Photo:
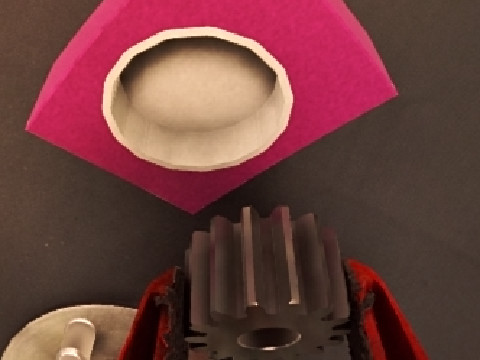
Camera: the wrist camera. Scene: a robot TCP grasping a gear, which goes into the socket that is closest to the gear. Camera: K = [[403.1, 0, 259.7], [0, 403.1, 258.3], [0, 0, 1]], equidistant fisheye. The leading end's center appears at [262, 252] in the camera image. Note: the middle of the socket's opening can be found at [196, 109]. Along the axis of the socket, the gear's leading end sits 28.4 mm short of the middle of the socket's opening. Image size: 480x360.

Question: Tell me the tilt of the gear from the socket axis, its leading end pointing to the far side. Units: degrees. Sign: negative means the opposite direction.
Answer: 3.8
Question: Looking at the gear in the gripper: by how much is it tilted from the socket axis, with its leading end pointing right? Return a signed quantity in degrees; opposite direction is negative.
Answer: 1.0
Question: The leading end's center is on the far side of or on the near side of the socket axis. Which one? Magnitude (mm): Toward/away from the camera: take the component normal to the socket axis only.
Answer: Far side, 27.6 mm
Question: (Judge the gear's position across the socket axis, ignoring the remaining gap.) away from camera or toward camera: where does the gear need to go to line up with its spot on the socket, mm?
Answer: toward camera, 27.6 mm
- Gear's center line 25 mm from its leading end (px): [268, 338]
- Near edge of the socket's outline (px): [189, 35]
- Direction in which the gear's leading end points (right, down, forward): [-0.06, -0.85, 0.53]
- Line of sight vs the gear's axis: 57.5°
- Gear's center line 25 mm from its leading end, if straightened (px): [270, 340]
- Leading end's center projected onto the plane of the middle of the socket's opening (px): [255, 173]
